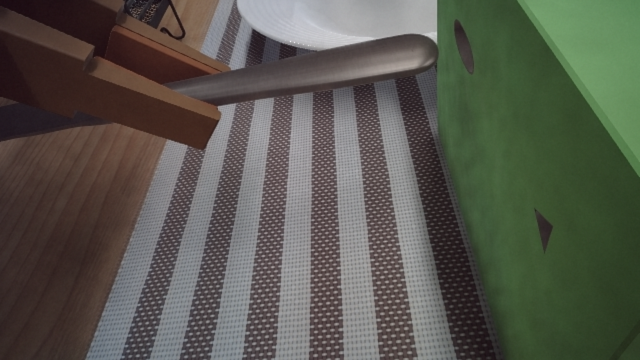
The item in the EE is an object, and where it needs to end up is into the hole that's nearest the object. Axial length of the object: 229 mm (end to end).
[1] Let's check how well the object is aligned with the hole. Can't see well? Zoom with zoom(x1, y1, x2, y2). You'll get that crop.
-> zoom(210, 0, 570, 360)
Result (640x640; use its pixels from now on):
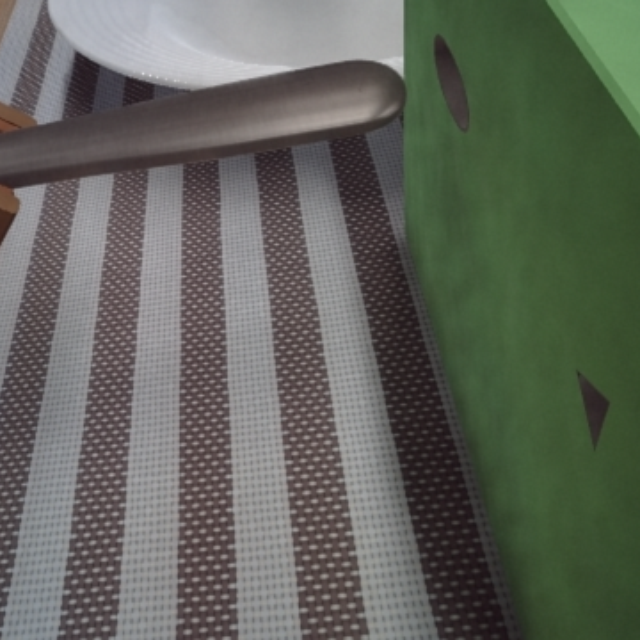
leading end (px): (405, 86)
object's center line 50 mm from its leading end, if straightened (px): (106, 139)
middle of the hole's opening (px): (450, 81)
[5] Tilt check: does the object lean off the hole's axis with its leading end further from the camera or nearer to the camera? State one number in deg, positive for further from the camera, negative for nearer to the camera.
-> 1
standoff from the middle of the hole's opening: 7 mm
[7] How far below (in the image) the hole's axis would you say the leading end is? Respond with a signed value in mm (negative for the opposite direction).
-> 0
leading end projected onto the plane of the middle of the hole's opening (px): (450, 78)
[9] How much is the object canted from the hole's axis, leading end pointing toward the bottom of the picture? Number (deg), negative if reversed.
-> 0
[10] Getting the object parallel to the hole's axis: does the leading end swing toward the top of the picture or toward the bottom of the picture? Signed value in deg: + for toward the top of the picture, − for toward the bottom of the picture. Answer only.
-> 0
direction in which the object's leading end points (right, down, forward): [0.98, -0.15, -0.12]
